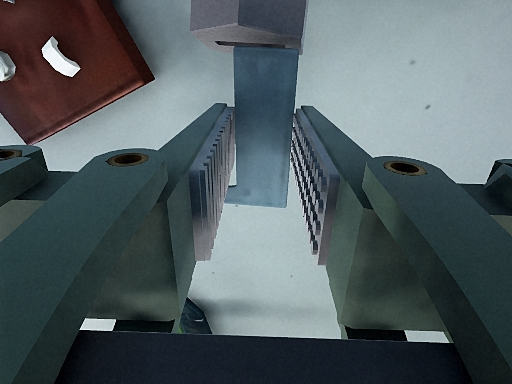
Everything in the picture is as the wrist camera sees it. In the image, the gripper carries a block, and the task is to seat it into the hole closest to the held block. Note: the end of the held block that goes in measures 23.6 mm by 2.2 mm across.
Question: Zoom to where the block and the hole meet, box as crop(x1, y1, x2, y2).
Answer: crop(80, 0, 390, 310)
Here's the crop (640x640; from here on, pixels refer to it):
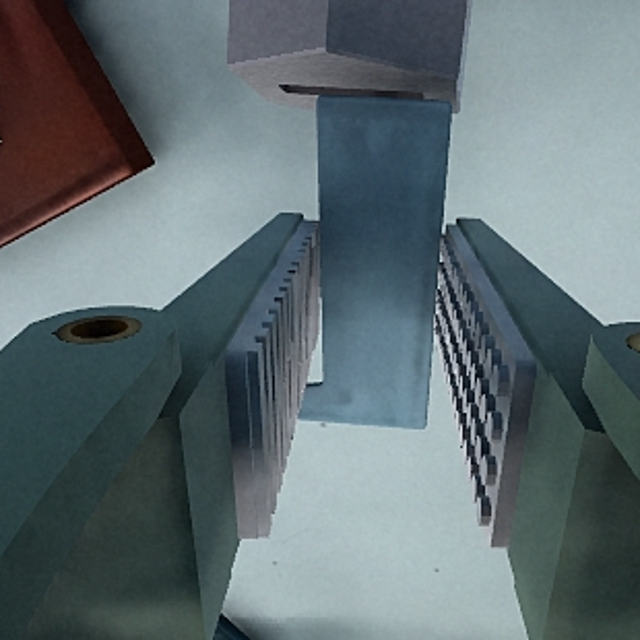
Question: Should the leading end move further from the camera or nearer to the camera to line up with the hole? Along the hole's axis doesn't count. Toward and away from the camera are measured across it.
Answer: Further
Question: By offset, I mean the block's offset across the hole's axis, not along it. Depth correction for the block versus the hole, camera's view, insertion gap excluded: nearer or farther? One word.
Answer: farther
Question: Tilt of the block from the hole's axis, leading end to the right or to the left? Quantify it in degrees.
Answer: 1.8° left
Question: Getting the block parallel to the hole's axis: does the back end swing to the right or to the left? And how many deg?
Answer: 1.8° left
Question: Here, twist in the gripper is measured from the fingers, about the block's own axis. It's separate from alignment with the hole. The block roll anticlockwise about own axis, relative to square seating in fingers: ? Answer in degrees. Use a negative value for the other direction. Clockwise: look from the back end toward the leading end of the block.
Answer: 3.5
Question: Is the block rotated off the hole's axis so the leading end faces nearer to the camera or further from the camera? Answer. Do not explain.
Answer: Nearer
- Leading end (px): (384, 96)
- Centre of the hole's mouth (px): (351, 92)
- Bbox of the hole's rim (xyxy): [276, 84, 425, 101]
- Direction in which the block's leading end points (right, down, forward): [0.06, -0.86, -0.50]
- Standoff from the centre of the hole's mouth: 3.6 mm
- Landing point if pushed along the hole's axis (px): (386, 72)
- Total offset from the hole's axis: 16.3 mm
